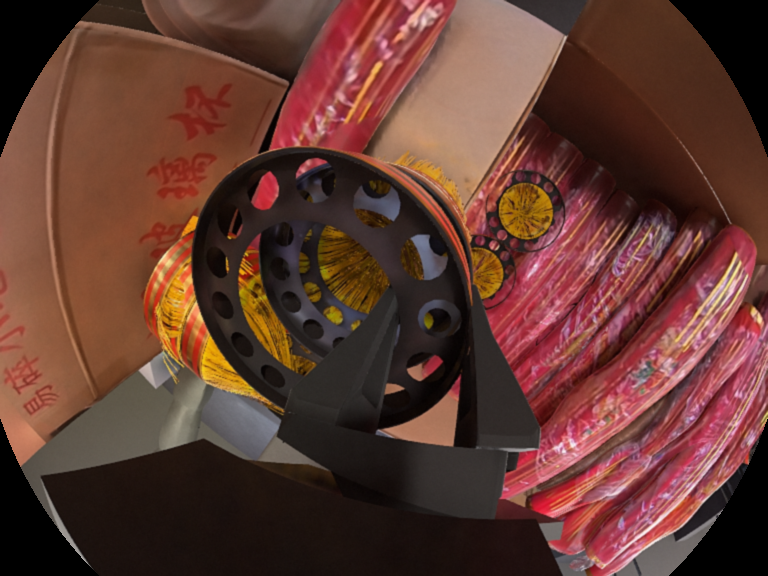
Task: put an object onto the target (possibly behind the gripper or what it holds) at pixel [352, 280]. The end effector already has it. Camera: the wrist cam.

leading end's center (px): (326, 295)
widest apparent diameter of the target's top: 225 px
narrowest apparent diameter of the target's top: 202 px
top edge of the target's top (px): (349, 158)
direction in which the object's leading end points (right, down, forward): [0.24, -0.39, 0.89]
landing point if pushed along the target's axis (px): (347, 275)
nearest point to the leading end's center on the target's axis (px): (332, 300)

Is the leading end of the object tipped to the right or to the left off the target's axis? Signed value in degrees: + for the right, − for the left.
0

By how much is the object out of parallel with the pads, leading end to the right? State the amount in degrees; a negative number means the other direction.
0

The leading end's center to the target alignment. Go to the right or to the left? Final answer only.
right

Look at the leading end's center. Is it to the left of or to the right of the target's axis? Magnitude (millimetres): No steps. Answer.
3.9 mm left

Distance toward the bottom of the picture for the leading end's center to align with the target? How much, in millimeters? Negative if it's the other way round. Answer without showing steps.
3.2
